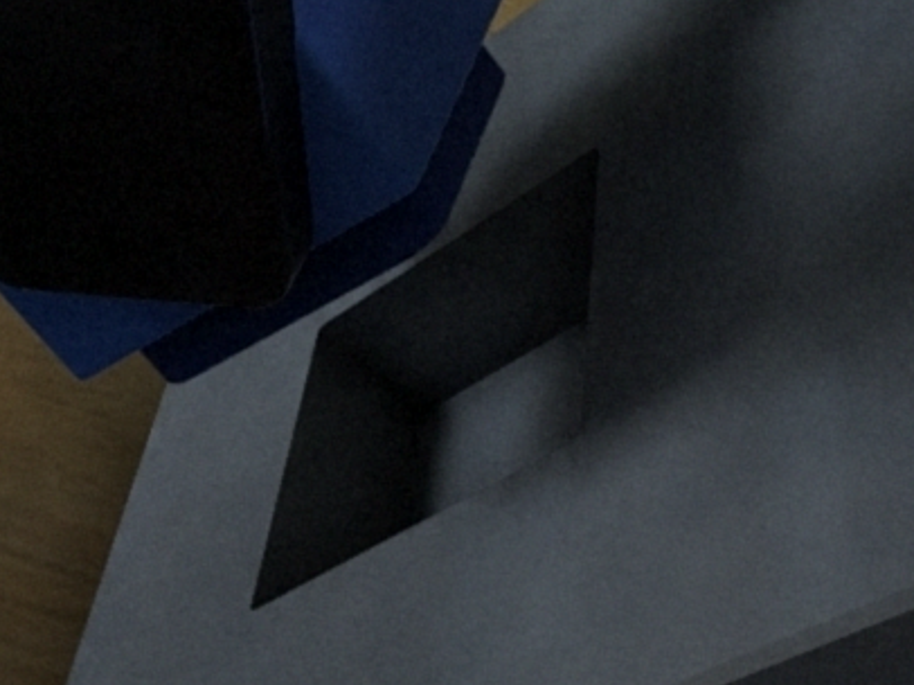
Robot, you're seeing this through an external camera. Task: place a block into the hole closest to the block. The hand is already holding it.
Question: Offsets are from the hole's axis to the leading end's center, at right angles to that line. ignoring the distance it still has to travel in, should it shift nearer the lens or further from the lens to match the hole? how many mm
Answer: further from the lens, 2.6 mm
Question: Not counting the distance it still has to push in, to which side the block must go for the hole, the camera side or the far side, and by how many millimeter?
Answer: To the far side, 2.6 mm.
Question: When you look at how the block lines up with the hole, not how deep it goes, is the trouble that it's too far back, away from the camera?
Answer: No
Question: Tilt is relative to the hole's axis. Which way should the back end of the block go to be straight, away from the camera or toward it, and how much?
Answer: Toward the camera, 5 degrees.
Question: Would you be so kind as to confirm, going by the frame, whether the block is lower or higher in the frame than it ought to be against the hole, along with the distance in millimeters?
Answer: Higher, 4.1 mm
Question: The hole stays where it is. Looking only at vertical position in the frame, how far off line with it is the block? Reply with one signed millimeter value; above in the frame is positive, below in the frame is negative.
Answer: +4.1 mm
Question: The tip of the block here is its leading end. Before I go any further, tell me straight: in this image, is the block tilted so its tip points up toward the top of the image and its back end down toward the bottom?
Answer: No
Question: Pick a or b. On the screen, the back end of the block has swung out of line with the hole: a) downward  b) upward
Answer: b
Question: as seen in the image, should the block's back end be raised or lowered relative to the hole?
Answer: it should be lowered.
